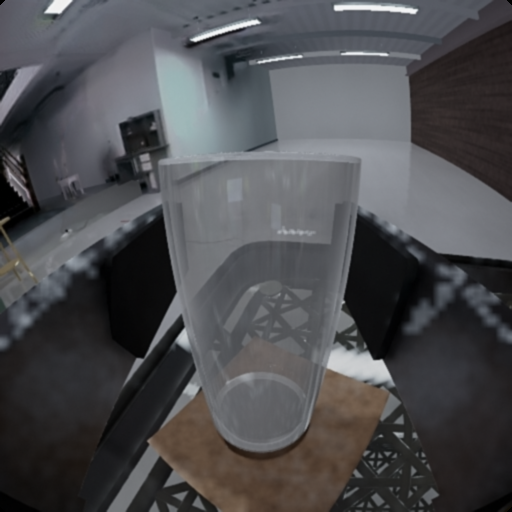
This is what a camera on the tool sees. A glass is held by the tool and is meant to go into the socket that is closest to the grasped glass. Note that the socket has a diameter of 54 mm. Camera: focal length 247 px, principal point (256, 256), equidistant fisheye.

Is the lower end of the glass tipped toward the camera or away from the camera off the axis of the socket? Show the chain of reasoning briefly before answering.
Lower end at (261, 410)
50 mm back along its center line: (261, 346)
If it were straight, that would be at (247, 361)
The difference has a component of 11.6 px away from the camera
At about 1.99 px/mm, that's 11.6 / 1.99 = 5.8 mm
Its back end leans asin(5.8 / 50) = 7° that way, so its lower end points toward the camera
Answer: toward

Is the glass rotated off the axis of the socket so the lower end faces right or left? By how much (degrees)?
left, 8 degrees

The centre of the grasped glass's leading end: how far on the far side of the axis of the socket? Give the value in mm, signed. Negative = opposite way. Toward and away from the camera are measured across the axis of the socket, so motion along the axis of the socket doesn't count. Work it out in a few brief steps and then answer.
Lower end at (261, 410), socket at (262, 415)
Gap along the axis ≈ 7.0 mm
Pushed straight in, it lands at (262, 415)
Its miss has a component of 0.3 px toward the camera
Scale that way ≈ 1.55 px/mm
Offset = 0.3 / 1.55 = 0.2 mm
Answer: -0.2

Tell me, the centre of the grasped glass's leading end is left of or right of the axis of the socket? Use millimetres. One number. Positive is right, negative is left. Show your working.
Lower end at (261, 410), socket at (262, 415)
Gap along the axis ≈ 7.0 mm
Pushed straight in, it lands at (262, 415)
Its miss has a component of 0.4 px right
Scale that way ≈ 1.79 px/mm
Offset = 0.4 / 1.79 = 0.2 mm
Answer: +0.2

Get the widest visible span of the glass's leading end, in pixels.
97 px

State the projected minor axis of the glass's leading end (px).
77 px

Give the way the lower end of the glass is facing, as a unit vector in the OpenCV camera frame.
[0.02, 0.92, 0.38]
